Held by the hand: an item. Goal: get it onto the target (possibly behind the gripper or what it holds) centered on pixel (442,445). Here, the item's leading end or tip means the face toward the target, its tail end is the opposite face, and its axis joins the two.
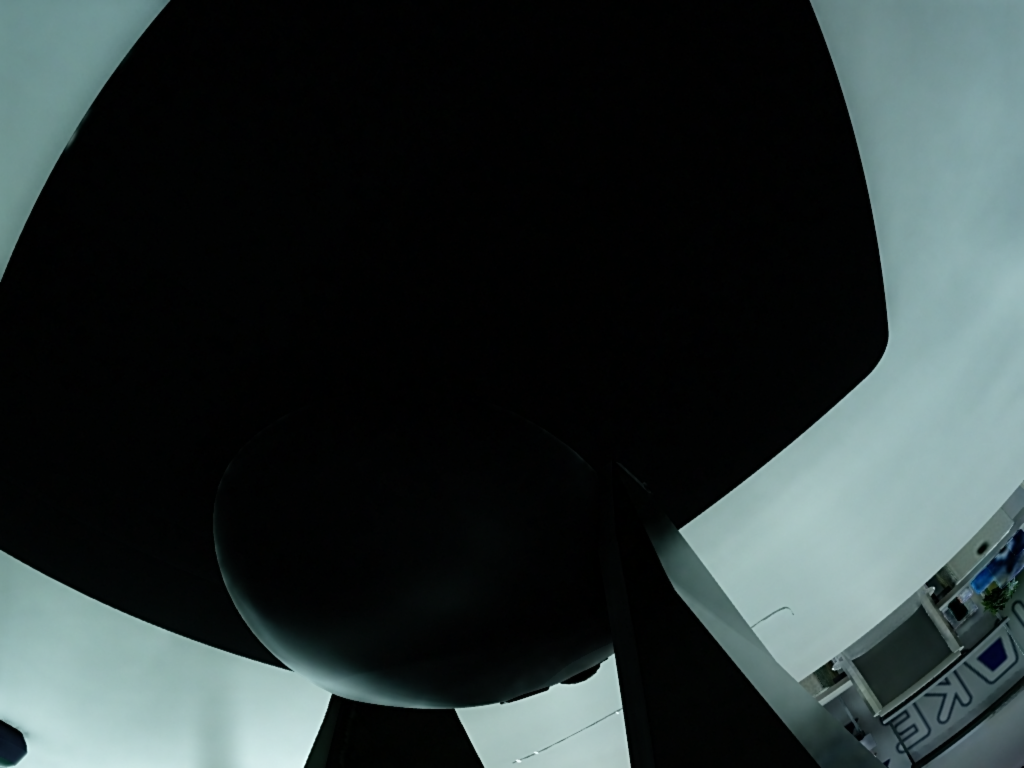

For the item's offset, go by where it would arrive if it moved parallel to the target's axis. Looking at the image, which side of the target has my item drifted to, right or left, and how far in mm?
Right, 1 mm
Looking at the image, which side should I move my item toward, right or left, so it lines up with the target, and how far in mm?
Left, 1 mm
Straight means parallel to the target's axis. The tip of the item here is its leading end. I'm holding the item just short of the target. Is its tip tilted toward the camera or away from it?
Toward the camera.
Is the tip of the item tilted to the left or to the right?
The tip is tilted to the right.
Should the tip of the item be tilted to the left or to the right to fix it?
The tip should be tilted to the left.
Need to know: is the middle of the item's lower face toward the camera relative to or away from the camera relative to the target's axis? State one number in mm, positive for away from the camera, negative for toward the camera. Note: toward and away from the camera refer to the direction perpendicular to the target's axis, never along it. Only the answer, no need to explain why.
0
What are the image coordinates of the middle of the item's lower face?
(468, 527)
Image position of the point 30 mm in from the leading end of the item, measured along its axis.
(492, 672)
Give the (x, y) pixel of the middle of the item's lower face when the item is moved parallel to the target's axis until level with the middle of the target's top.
(445, 443)
